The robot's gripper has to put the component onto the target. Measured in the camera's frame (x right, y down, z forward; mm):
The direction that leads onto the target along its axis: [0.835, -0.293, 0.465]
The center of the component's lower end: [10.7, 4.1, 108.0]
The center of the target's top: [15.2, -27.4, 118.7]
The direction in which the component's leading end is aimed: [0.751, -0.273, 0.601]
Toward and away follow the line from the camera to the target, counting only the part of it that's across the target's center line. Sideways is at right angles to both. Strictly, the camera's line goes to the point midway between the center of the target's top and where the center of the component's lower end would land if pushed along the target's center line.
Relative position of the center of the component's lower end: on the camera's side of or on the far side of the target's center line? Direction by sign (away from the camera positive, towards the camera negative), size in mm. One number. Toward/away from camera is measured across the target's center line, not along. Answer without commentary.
-4.7
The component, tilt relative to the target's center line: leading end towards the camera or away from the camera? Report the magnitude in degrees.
9 degrees away
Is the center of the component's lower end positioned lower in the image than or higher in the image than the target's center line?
Lower
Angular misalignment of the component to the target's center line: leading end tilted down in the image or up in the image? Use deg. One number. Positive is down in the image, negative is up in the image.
0
